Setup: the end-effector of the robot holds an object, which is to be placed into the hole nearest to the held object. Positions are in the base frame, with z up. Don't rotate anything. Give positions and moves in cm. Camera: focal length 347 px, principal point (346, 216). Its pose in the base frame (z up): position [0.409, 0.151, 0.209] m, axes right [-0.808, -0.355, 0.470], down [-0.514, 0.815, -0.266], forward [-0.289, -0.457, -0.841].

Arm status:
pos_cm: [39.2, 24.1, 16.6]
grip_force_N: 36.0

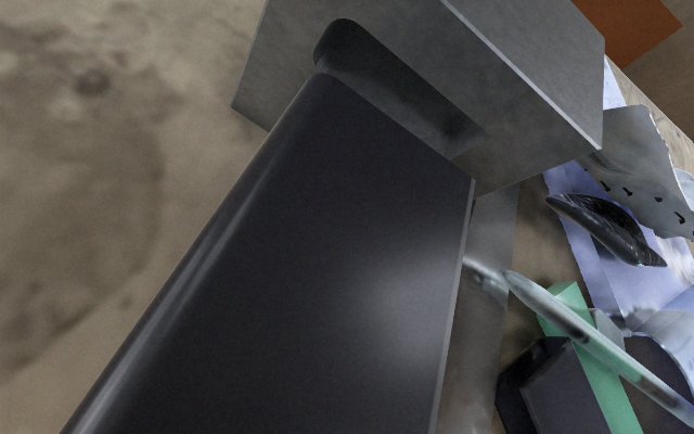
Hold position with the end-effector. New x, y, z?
[39.2, 24.1, 16.6]

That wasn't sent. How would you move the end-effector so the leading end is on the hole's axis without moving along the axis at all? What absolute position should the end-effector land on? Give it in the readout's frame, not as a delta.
[39.4, 24.1, 16.9]
